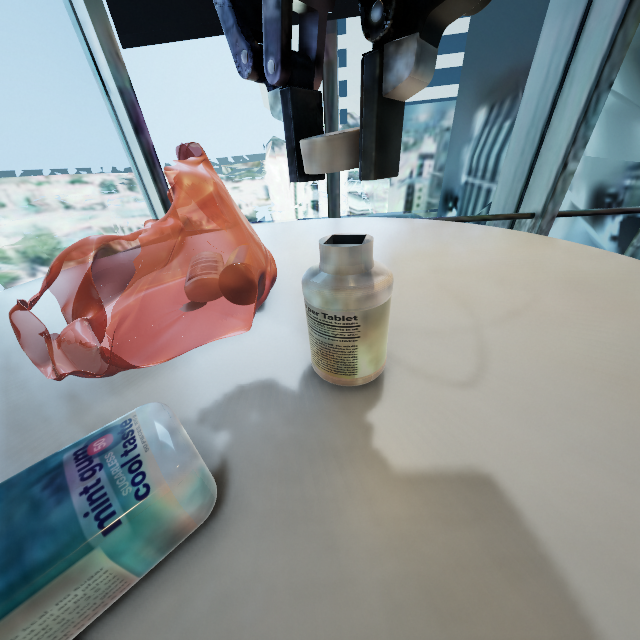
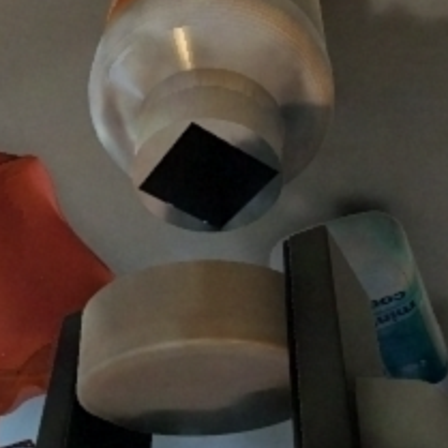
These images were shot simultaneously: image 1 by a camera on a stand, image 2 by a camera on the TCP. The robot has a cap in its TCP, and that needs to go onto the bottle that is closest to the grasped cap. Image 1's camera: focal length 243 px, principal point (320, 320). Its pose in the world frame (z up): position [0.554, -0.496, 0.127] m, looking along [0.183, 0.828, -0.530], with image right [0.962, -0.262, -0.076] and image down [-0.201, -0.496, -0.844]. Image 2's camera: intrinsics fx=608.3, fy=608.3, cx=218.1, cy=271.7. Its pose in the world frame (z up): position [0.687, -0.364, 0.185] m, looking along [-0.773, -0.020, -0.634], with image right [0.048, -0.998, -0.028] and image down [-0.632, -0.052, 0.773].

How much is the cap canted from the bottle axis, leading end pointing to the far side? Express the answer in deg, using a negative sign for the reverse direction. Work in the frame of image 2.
-7

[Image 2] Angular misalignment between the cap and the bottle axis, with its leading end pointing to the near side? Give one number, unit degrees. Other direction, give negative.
+7

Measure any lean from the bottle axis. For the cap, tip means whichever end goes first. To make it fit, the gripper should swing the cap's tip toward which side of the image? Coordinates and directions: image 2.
Right

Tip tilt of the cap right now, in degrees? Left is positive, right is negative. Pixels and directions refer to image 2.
+5°
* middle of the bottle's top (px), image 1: (345, 239)
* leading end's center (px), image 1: (344, 164)
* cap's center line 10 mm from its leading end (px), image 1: (342, 139)
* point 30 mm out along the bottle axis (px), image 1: (344, 177)
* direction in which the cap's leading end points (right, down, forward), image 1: [0.16, 0.77, 0.61]
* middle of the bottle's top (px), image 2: (207, 180)
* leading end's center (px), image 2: (201, 325)
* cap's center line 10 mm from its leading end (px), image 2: (204, 381)
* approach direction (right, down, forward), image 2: [0.03, -0.77, 0.63]
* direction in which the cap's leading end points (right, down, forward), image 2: [-0.05, -0.84, 0.54]
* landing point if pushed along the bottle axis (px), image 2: (209, 181)
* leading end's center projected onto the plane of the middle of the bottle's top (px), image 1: (346, 239)
